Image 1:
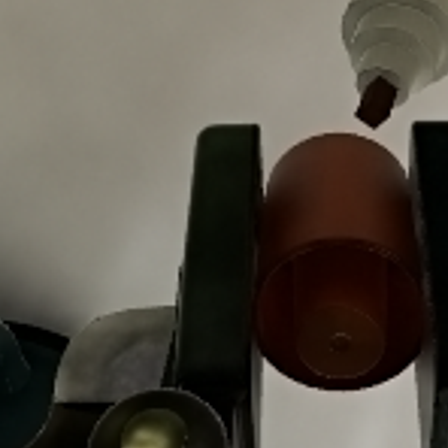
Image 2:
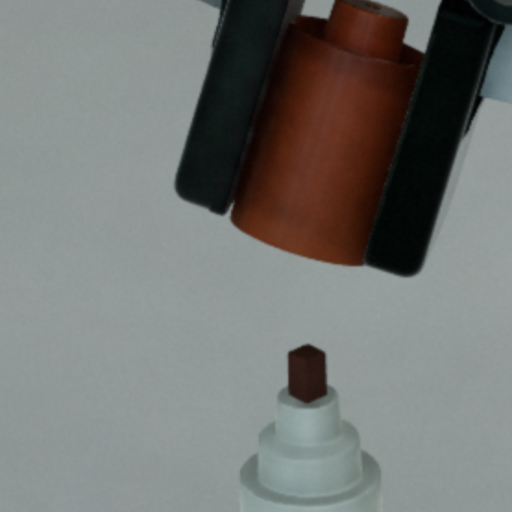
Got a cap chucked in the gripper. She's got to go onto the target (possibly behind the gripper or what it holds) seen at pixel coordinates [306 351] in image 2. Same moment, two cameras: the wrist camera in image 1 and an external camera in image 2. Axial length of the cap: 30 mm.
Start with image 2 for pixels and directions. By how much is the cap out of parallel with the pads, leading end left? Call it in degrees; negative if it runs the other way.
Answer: -1
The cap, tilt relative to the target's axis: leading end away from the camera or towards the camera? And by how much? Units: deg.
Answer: towards, 14°
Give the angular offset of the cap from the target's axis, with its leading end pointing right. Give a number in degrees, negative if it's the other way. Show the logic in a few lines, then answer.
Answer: Leading end at (300, 240)
30 mm back along its center line: (372, 8)
If it were straight, that would be at (293, 14)
The difference has a component of 79.4 px right
At about 8.34 px/mm, that's 79.4 / 8.34 = 9.5 mm
Its tail end leans asin(9.5 / 30) = 18° that way, so its leading end points left
So: -18
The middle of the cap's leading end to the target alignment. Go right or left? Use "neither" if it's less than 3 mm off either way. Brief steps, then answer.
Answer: Leading end at (300, 240), target at (306, 351)
Gap along the axis ≈ 15.1 mm
Pushed straight on, it lands at (303, 351)
Its miss has a component of 3.4 px left
Scale that way ≈ 8.1 px/mm
Offset = 3.4 / 8.1 = 0.4 mm
So: neither
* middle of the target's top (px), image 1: (371, 117)
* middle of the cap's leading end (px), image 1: (338, 196)
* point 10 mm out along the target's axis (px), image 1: (352, 168)
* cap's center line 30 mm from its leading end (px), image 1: (340, 342)
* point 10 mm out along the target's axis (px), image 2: (304, 278)
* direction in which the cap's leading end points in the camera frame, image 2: [-0.30, 0.93, 0.23]
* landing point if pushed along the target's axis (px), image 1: (368, 117)
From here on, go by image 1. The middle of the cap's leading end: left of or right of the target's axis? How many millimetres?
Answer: left, 0.4 mm
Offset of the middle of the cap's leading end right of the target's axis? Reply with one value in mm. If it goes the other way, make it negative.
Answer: -0.4
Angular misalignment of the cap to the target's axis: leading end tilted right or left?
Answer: left
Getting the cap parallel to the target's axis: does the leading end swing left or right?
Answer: right
